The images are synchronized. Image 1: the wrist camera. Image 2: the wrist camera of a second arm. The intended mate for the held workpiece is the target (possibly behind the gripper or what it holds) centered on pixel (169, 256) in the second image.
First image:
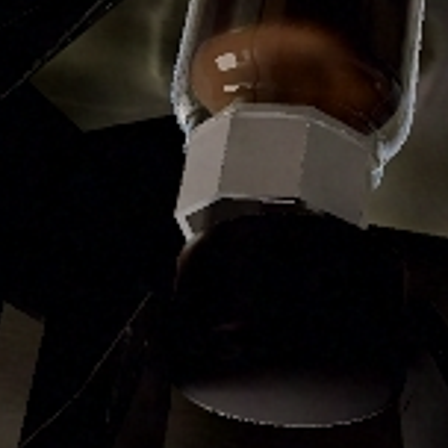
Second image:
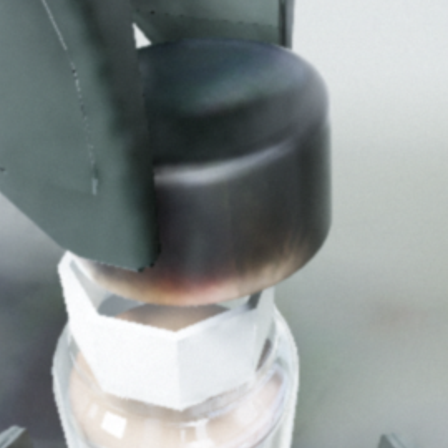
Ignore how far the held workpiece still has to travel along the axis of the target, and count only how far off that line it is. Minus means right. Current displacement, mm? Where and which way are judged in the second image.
-4 mm

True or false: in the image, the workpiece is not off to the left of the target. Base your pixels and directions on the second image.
True

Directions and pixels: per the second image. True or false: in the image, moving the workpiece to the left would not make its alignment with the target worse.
True

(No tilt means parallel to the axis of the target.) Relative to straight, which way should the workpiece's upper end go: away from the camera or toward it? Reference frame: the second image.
Its upper end should go toward the camera.

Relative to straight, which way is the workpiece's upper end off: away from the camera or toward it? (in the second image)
Its upper end is off away from the camera.

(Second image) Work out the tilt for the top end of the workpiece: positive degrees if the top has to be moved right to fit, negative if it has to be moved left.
+5°

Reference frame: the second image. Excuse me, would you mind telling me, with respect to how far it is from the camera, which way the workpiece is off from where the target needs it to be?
Too far from the camera

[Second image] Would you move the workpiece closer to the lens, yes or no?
Yes

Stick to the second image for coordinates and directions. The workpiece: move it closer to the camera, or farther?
Closer
